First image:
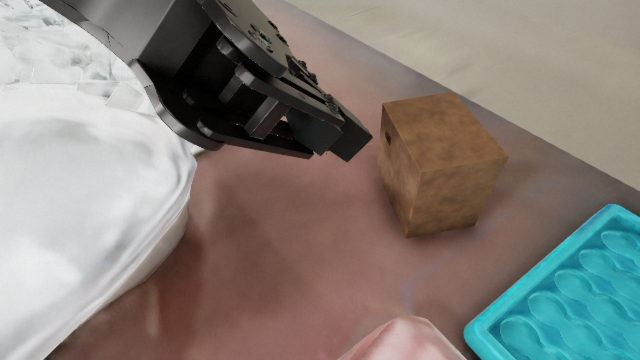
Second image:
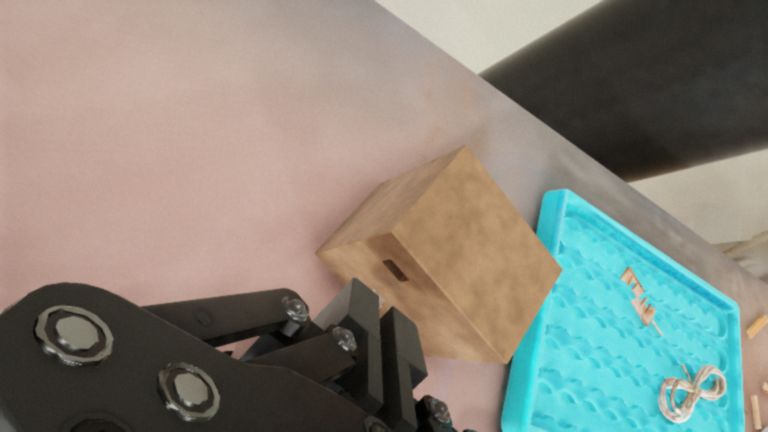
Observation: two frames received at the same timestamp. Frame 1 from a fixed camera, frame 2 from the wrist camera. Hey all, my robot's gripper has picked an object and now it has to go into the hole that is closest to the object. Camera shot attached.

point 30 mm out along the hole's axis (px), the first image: (321, 148)
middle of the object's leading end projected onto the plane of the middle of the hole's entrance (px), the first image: (388, 137)
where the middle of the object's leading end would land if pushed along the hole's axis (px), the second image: (396, 271)
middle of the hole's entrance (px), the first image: (387, 137)
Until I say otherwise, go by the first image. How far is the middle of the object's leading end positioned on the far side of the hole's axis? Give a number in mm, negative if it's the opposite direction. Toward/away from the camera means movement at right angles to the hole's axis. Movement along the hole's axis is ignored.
0
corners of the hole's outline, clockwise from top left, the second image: (381, 261), (391, 259), (409, 280), (399, 281)
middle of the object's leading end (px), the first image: (371, 140)
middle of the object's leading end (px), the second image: (378, 294)
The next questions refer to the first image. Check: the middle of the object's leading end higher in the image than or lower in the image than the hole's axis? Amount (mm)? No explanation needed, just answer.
0 mm
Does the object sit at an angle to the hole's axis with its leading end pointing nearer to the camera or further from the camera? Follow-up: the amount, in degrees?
5° further
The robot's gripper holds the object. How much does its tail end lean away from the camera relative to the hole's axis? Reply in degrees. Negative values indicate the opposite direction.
-5
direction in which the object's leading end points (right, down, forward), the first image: [0.97, -0.20, 0.15]
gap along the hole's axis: 8 mm
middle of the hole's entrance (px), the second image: (395, 270)
